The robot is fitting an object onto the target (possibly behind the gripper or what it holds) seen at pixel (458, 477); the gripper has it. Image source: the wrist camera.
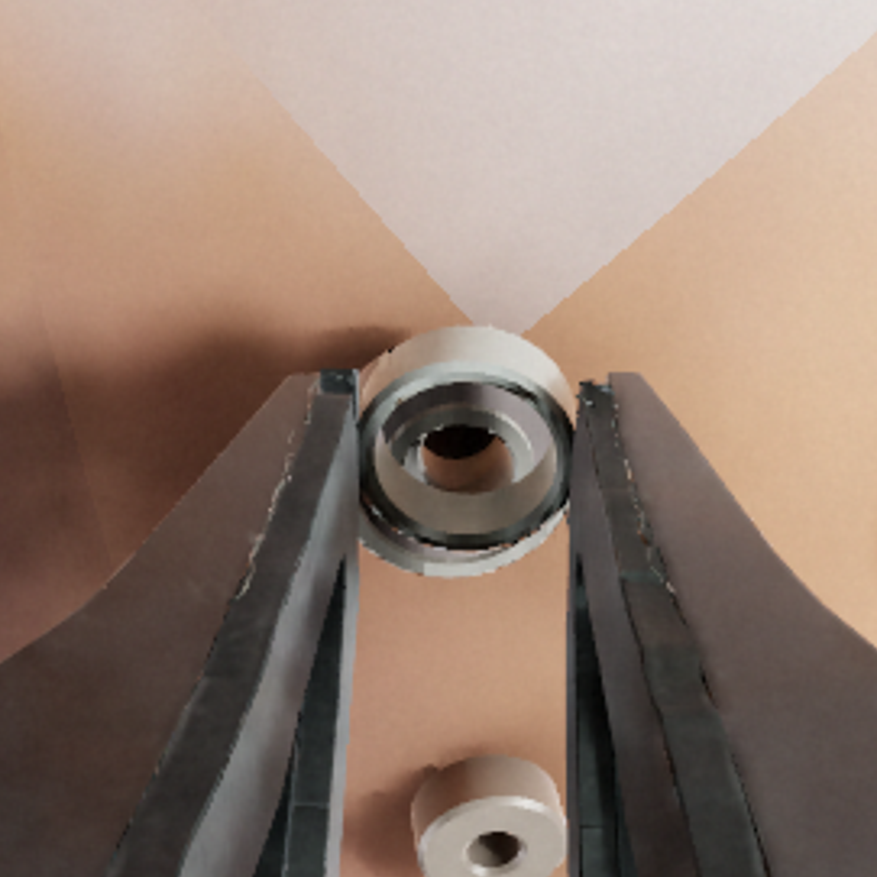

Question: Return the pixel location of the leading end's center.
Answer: [467, 418]
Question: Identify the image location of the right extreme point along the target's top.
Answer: [579, 441]
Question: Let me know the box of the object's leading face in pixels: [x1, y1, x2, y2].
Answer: [359, 322, 575, 507]
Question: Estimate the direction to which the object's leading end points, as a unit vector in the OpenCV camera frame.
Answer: [0.03, -0.33, 0.94]
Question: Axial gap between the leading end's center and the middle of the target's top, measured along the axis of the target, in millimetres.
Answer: 3.8 mm
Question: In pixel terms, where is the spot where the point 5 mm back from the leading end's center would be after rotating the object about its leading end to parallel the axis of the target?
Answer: [476, 447]
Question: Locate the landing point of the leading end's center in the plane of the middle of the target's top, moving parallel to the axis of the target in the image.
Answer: [461, 398]
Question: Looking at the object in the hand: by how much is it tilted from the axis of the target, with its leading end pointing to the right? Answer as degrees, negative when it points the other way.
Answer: 10
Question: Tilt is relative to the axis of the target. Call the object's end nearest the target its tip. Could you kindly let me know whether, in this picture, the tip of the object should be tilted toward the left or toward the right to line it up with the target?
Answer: The tip should be tilted toward the left.
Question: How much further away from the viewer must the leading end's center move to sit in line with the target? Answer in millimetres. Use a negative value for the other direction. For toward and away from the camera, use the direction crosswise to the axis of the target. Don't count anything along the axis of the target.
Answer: 7.4
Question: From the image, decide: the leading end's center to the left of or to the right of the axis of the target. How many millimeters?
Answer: right, 2.1 mm
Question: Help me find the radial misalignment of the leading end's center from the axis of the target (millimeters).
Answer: 7.7 mm
